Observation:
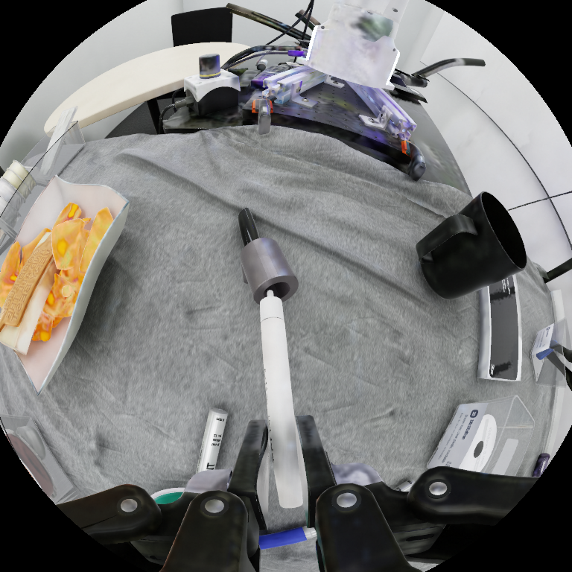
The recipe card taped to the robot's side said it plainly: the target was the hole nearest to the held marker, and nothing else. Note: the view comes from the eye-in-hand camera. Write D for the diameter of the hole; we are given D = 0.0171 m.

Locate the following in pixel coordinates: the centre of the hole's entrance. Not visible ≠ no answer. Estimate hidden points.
(276, 291)

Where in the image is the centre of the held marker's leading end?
(270, 290)

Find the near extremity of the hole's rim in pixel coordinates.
(273, 284)

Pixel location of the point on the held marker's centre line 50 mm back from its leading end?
(277, 378)

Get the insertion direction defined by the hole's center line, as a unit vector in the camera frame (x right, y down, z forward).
[-0.36, -0.75, 0.56]

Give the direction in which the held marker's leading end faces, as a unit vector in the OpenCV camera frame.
[-0.10, -0.76, 0.65]

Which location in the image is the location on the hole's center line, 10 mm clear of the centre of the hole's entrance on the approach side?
(282, 305)

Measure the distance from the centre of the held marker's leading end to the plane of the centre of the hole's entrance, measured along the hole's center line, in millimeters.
2 mm

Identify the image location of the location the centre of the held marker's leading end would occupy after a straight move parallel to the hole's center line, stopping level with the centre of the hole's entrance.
(269, 288)

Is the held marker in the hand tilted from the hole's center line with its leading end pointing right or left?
Right

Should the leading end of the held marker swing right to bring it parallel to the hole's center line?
No

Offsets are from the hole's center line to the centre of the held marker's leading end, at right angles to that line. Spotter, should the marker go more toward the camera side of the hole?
No

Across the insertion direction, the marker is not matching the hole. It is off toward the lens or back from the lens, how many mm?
Toward the lens, 6 mm.

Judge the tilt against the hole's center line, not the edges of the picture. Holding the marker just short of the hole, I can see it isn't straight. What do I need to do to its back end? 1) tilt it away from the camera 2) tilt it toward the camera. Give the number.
1

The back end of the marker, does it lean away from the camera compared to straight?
No
